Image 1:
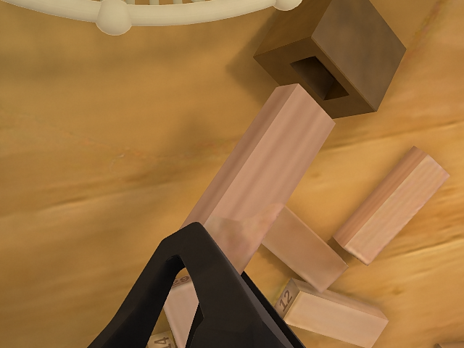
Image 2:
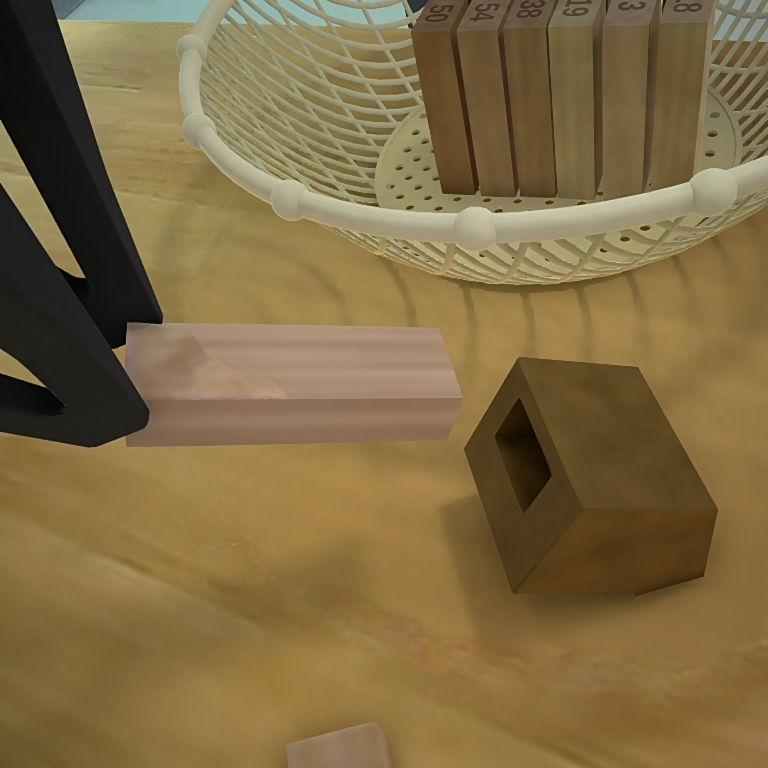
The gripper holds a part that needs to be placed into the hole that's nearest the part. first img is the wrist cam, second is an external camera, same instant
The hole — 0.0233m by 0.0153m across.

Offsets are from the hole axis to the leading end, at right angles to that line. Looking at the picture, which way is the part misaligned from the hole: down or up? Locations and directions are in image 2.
Up

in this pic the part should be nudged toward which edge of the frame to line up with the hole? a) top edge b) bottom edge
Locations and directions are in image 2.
b

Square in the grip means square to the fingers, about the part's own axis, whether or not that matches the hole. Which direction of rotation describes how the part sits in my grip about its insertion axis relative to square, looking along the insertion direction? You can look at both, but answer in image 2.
Counterclockwise

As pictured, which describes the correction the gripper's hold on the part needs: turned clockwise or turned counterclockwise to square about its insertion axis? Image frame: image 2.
It needs to be turned clockwise.

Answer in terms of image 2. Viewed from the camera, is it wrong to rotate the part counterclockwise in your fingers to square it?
Yes

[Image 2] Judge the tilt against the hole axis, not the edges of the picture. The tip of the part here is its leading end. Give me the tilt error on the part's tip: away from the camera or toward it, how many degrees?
Toward the camera, 5.6°

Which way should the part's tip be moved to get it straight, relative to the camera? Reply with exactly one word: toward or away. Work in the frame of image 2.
away

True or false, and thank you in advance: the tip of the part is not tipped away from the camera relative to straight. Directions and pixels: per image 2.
True

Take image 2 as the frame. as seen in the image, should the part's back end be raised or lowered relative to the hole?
it should be raised.

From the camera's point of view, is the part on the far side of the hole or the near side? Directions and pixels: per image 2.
The near side

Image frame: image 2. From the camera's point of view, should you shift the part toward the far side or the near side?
The far side
